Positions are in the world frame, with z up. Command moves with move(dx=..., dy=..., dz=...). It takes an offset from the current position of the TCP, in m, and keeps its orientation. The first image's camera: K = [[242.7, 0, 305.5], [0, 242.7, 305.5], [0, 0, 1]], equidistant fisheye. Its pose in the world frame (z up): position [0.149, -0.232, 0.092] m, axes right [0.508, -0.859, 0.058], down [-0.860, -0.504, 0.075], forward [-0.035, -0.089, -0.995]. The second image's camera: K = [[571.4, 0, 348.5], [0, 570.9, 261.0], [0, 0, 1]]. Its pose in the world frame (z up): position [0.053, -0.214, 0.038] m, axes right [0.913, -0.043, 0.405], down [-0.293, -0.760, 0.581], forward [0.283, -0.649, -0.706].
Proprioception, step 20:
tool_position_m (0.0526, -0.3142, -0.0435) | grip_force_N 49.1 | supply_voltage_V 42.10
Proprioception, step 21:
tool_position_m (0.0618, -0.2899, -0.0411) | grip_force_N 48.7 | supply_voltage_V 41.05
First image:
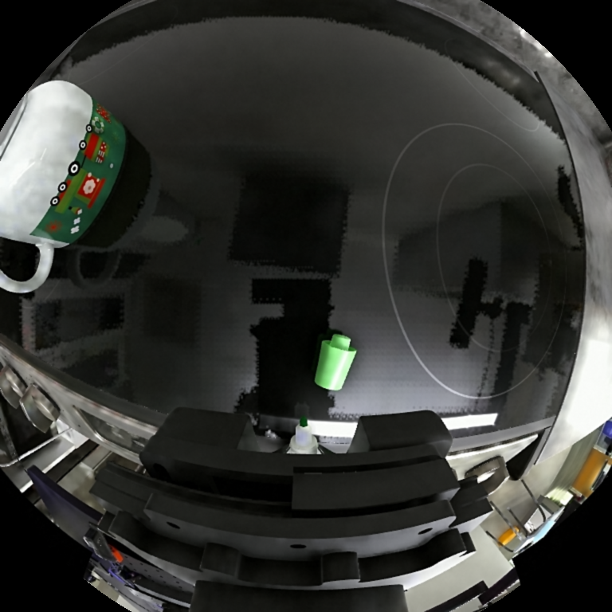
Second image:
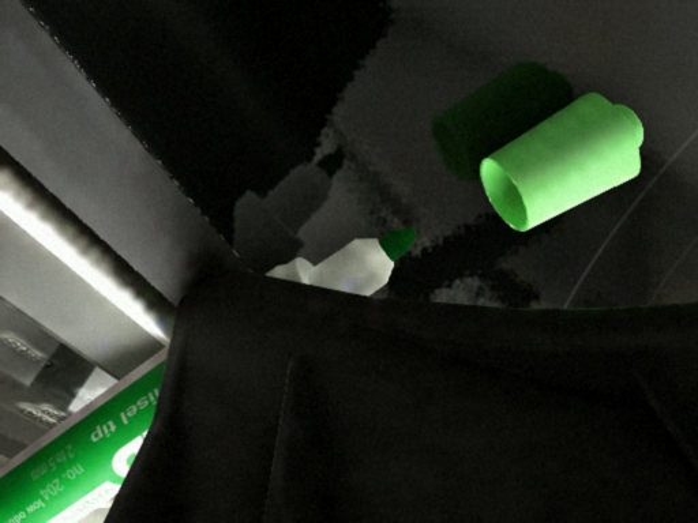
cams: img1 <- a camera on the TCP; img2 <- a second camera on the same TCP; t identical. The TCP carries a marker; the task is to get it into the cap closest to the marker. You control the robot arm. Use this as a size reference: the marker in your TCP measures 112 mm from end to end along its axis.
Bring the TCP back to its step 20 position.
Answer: move(dx=-0.0092, dy=-0.0243, dz=-0.0024)
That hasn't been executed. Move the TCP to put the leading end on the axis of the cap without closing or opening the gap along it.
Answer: move(dx=0.0026, dy=-0.0088, dz=-0.0056)
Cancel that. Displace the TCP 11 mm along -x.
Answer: move(dx=-0.0110, dy=0.0000, dz=0.0000)
